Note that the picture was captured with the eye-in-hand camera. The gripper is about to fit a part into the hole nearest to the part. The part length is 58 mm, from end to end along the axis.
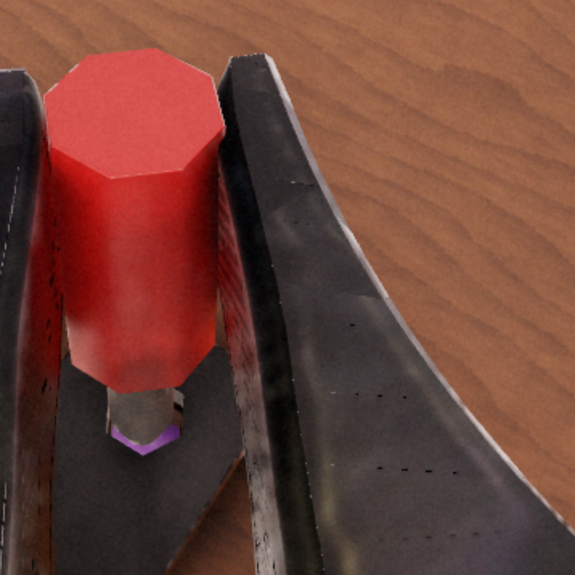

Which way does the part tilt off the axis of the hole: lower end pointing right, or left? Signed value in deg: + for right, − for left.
0
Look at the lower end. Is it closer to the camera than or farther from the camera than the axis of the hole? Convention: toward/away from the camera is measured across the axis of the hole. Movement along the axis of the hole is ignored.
Closer
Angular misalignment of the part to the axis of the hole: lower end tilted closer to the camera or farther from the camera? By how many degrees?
13° closer
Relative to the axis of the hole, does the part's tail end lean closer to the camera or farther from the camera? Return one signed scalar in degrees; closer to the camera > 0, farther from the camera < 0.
-13
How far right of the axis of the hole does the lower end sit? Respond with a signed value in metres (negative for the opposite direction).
-0.0004
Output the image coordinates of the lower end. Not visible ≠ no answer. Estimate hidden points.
(141, 432)
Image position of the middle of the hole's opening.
(145, 413)
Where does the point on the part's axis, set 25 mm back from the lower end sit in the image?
(138, 316)
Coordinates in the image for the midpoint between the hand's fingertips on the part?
(132, 129)
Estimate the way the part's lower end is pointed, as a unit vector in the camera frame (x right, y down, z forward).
[-0.01, 0.62, 0.79]
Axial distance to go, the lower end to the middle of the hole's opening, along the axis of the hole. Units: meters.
0.0020 m
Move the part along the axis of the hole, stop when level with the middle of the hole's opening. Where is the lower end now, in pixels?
(141, 436)
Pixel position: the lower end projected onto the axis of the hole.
(145, 408)
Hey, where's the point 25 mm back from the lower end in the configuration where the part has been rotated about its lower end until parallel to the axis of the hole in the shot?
(140, 363)
